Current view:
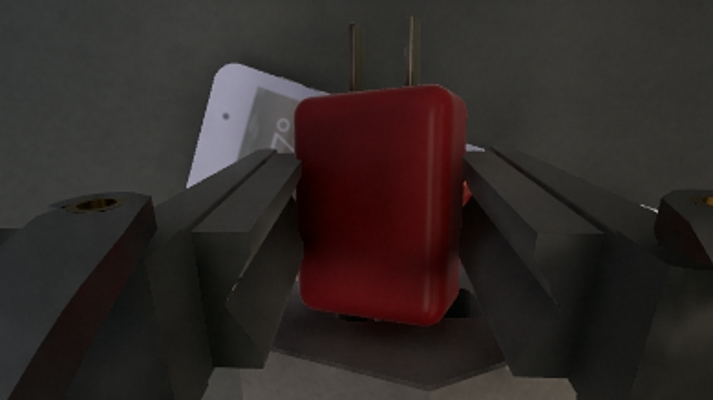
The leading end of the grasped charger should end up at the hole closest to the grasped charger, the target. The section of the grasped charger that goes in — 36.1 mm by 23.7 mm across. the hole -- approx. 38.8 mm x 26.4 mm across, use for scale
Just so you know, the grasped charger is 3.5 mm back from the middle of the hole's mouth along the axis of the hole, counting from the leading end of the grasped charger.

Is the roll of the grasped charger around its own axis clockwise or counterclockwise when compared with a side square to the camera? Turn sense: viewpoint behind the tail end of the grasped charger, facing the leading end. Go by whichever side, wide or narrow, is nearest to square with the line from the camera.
clockwise

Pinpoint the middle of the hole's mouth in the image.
[405, 302]

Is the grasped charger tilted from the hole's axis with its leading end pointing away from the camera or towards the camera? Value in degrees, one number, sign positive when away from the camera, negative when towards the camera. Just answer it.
0.0

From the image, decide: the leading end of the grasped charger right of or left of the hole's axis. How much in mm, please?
7 mm left

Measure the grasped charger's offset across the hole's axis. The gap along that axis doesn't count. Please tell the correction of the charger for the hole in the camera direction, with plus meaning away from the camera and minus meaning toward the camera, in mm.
+14 mm

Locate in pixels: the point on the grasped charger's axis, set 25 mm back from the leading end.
[378, 204]

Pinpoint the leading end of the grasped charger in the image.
[378, 307]

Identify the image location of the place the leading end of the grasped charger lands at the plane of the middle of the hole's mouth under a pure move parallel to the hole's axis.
[379, 320]

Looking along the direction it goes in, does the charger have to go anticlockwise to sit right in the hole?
Yes

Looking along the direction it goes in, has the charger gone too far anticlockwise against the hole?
No

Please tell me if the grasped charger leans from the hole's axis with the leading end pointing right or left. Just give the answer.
left

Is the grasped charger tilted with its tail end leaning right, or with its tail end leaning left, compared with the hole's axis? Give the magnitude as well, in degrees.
1.7° right

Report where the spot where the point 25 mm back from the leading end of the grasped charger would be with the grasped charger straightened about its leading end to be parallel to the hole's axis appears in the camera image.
[374, 204]
